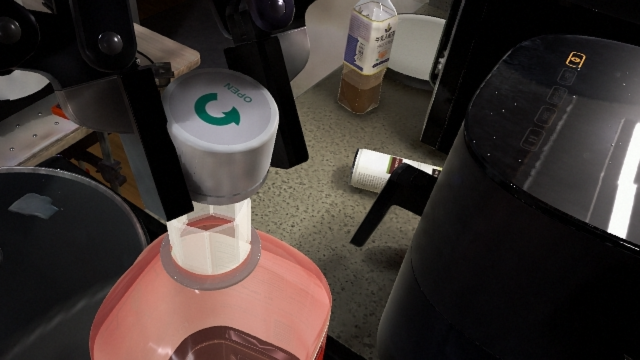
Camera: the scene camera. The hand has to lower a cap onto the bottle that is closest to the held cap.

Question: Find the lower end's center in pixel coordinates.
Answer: [215, 161]
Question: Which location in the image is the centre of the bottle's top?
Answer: [207, 201]
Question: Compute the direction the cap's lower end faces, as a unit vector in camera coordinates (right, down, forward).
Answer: [-0.23, 0.58, 0.78]
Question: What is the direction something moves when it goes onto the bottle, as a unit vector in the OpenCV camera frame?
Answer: [-0.11, 0.71, 0.69]
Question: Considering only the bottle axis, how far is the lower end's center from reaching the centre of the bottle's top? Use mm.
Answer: 13.8 mm
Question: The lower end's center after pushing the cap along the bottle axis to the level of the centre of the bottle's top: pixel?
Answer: [217, 193]
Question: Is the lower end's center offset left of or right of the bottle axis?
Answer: Right
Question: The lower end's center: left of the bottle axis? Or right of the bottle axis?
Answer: Right
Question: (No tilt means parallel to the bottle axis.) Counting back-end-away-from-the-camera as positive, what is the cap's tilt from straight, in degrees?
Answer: -10 degrees
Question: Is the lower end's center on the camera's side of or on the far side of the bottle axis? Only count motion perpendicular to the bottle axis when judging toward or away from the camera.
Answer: Far side
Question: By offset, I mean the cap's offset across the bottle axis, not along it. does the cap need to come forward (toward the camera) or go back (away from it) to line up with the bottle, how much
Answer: forward, 2.9 mm
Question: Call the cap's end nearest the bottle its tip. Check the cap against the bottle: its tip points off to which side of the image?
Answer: Left
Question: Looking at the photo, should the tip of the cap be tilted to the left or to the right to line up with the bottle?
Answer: To the right.
